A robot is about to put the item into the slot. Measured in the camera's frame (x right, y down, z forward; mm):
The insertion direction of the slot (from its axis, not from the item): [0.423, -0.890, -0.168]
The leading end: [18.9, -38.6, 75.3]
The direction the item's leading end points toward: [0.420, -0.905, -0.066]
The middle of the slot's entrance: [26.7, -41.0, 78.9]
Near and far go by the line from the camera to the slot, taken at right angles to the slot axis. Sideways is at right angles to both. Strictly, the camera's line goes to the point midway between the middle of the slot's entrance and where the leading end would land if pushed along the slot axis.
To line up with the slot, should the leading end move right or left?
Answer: right

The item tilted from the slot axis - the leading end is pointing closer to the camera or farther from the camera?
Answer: farther

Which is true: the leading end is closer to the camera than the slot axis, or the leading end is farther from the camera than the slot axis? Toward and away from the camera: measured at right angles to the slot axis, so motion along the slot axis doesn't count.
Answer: closer

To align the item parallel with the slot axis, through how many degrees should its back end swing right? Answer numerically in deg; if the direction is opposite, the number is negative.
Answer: -0.8
